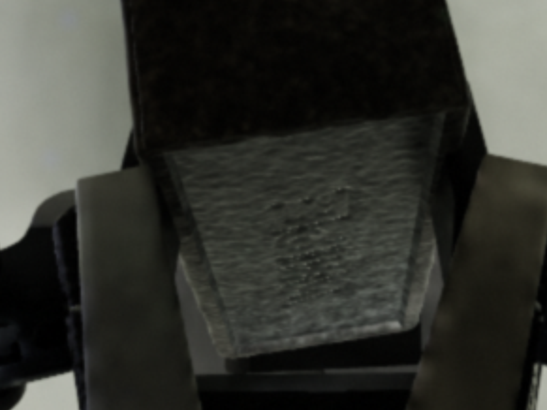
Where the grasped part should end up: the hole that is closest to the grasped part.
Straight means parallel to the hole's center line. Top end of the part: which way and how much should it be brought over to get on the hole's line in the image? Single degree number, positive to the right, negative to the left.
-9.1°
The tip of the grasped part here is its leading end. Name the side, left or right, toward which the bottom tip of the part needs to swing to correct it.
right
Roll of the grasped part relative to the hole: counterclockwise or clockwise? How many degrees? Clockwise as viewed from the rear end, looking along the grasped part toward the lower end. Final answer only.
Counterclockwise, 8.3°
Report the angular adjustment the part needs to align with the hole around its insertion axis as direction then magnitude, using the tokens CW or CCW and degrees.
CW 8.3
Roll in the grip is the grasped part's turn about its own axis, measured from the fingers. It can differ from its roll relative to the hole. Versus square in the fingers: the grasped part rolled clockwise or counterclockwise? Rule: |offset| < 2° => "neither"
Counterclockwise
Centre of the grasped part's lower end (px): x=309, y=283
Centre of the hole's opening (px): x=321, y=303
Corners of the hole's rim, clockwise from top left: x=227, y=247, x=416, y=234, x=423, y=365, x=223, y=374
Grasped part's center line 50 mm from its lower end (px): x=303, y=211
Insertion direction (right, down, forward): [0.20, 0.43, 0.88]
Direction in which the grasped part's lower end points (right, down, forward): [0.04, 0.45, 0.89]
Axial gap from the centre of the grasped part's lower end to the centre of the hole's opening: 18.5 mm
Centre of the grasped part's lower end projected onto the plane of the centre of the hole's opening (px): x=322, y=303
